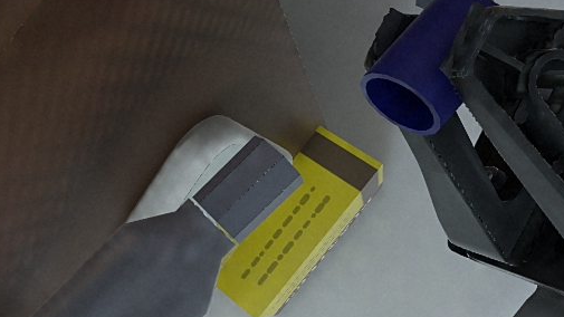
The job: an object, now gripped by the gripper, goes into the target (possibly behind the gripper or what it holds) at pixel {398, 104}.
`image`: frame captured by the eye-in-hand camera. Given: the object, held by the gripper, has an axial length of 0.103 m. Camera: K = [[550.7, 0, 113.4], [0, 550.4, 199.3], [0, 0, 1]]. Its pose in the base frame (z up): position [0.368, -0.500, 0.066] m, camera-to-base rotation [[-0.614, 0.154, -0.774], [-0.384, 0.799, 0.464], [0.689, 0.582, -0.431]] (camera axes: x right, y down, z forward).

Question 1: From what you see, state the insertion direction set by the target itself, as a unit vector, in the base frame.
[-0.53, -0.85, 0.04]
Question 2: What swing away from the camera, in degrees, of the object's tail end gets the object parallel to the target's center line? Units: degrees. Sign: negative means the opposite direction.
-6
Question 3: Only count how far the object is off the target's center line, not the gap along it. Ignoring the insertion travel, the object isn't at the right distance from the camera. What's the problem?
It's too far from the camera.
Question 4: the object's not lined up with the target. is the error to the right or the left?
to the left
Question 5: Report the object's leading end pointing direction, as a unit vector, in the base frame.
[-0.45, -0.88, 0.12]
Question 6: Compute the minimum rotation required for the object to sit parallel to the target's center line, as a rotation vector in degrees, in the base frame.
[4, -3, -5]
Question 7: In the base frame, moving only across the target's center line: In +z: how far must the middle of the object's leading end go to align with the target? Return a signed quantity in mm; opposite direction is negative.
10.1
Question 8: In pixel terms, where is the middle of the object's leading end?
[279, 158]
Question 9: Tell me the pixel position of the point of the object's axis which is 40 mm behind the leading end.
[142, 291]
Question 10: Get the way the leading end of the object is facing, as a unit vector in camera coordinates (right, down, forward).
[0.70, -0.71, -0.11]
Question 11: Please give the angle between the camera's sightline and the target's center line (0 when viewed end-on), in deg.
65°
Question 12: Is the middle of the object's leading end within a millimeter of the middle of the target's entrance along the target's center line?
no
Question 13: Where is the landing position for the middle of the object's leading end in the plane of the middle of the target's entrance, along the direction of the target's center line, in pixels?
[356, 75]
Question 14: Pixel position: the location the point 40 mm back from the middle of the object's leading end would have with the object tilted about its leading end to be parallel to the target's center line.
[147, 301]
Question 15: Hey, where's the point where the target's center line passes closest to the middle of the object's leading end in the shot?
[319, 190]
